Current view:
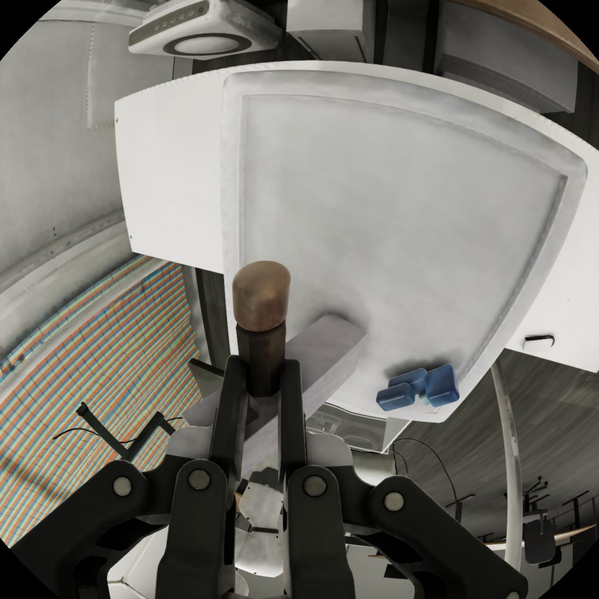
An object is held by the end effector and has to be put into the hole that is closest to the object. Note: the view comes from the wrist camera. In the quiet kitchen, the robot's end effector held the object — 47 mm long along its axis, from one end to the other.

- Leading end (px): (263, 384)
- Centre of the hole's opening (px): (238, 410)
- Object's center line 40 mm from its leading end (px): (258, 294)
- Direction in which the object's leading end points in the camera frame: [-0.06, 0.81, 0.58]
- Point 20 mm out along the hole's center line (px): (232, 379)
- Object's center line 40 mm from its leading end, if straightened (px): (261, 294)
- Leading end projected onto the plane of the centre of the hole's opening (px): (264, 399)

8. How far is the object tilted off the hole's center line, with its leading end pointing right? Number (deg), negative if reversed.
1

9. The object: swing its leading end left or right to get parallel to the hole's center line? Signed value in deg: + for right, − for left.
-1

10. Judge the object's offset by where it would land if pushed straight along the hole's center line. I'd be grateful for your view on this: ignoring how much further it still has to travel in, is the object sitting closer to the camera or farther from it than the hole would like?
farther

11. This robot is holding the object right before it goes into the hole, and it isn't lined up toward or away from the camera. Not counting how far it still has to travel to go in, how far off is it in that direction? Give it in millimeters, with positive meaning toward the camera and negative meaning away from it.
-4.0 mm
